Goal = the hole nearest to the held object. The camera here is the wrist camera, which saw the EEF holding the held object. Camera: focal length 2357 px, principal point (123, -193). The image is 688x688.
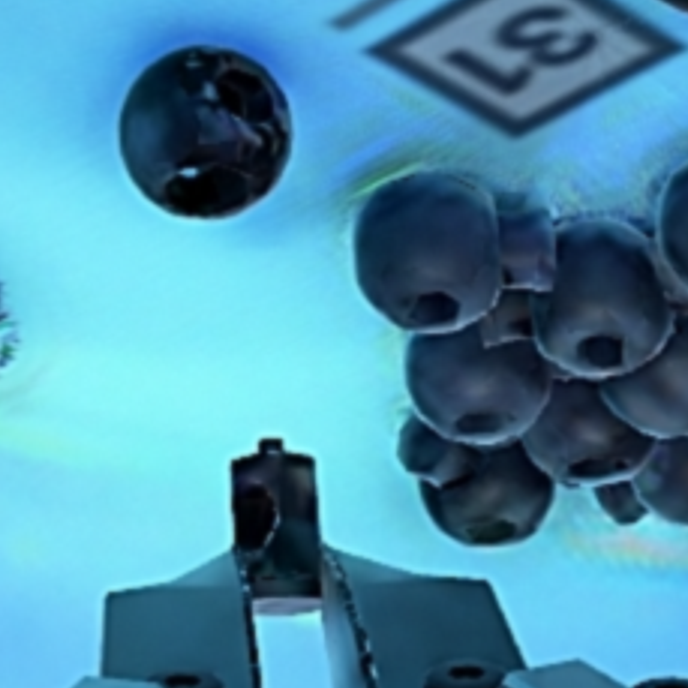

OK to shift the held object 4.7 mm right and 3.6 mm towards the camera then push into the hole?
No. That move goes the wrong way. Swing the held object's back end 11.8° towards the camera, pivoting on its leading end. Move the held object 4.7 mm left and 3.6 mm towards the camera. Then push it straight in.
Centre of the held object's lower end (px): (270, 440)
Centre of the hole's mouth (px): (208, 190)
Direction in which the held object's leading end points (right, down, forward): [-0.03, -0.87, 0.49]
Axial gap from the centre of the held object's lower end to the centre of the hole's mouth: 25.9 mm
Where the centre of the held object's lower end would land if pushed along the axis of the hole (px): (254, 206)
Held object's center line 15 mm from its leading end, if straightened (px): (281, 593)
